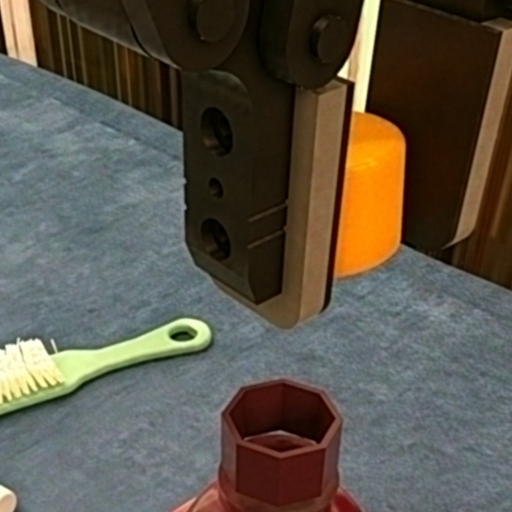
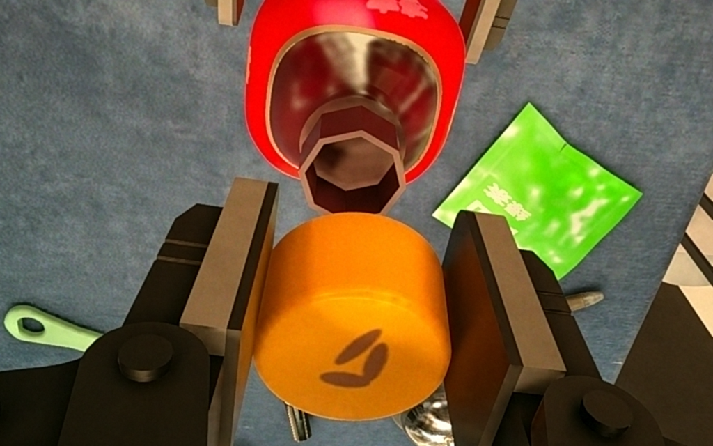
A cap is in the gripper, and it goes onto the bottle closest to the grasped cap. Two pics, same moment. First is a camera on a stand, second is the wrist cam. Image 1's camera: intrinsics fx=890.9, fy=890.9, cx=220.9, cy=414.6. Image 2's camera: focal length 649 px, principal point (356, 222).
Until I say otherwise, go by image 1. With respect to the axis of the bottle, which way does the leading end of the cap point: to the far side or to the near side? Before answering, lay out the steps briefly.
If it were straight, the cap would be seen about 61° from end-on
It's seen about 64° from end-on
Its back end leans 64 - 61 = 3° to the far side, so its leading end points to the near side
Answer: near side

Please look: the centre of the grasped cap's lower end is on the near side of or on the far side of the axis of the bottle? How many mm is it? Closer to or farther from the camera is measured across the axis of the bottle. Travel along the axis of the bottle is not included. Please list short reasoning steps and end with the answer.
Image 1: leading end at (310, 237), bottle at (281, 415)
Image 2: leading end at (353, 282), bottle at (352, 179)
Let g be the gap along the axis, d the offset away from image 1's camera, and s the offset to the right in image 1
s ≈ 3.2 mm
In image 1 it looks 31.0 mm out along the axis: 0.76 g + 0.65 d - 0.01 s = 31.0
In image 2 it looks 0.2 mm across the axis (right is positive): -0.83 d - 0.56 s = 0.2
Solving: g = 42.9 mm, d = -2.4 mm
Answer: near side, 2.4 mm

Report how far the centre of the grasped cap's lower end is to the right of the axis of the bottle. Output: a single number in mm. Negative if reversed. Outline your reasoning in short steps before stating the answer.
Leading end at (310, 237), bottle at (281, 415)
Gap along the axis ≈ 43.0 mm
Pushed straight on, it lands at (297, 424)
Its miss has a component of 15.8 px right
Scale that way ≈ 4.89 px/mm
Offset = 15.8 / 4.89 = 3.2 mm
Answer: +3.2

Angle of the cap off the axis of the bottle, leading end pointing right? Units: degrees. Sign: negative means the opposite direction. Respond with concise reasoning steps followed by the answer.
Leading end at (310, 237)
10 mm back along its center line: (310, 182)
If it were straight, that would be at (314, 184)
The difference has a component of 3.8 px left
At about 6.07 px/mm, that's 3.8 / 6.07 = 0.6 mm
Its back end leans asin(0.6 / 10) = 3° that way, so its leading end points right
Answer: +3
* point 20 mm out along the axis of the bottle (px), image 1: (286, 337)
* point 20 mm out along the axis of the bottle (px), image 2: (352, 227)
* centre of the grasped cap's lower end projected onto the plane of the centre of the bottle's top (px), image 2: (353, 164)
